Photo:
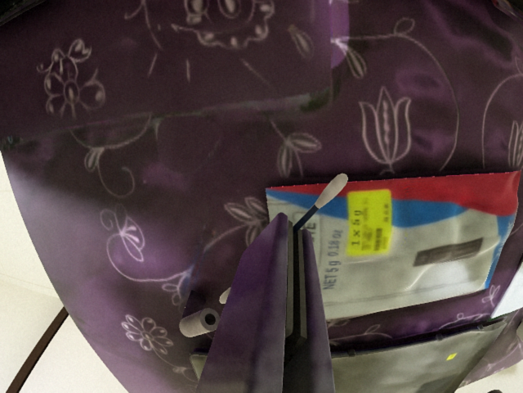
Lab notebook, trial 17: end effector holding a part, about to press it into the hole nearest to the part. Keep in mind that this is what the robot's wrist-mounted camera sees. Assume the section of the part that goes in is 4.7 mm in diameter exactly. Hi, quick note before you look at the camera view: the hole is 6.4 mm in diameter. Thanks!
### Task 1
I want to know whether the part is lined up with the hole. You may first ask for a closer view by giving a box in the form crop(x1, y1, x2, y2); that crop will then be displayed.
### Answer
crop(170, 250, 270, 350)
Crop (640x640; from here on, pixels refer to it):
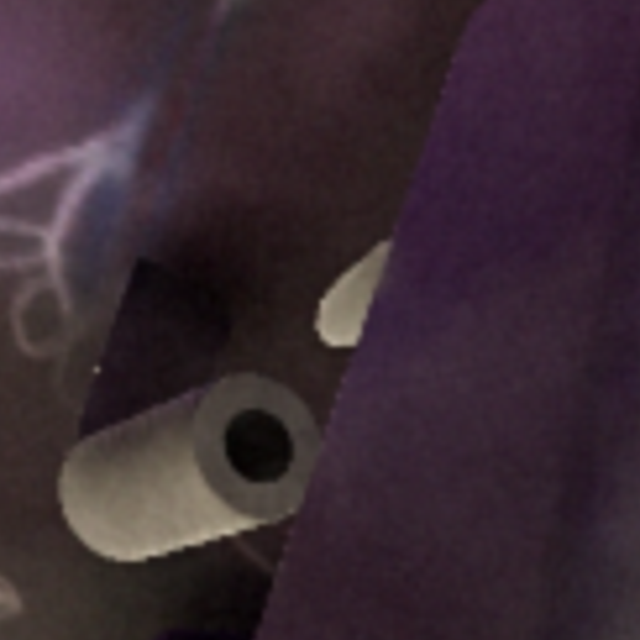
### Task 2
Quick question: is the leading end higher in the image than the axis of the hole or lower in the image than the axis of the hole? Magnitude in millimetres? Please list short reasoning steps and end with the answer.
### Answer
Leading end at (328, 333), hole at (258, 445)
Gap along the axis ≈ 14.8 mm
Pushed straight in, it lands at (230, 378)
Its miss has a component of 73.4 px toward the top of the picture
Scale that way ≈ 12.43 px/mm
Offset = 73.4 / 12.43 = 5.9 mm
So: 5.9 mm higher
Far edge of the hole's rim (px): (289, 432)
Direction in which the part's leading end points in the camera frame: [-0.58, 0.70, 0.41]
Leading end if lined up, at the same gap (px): (360, 407)
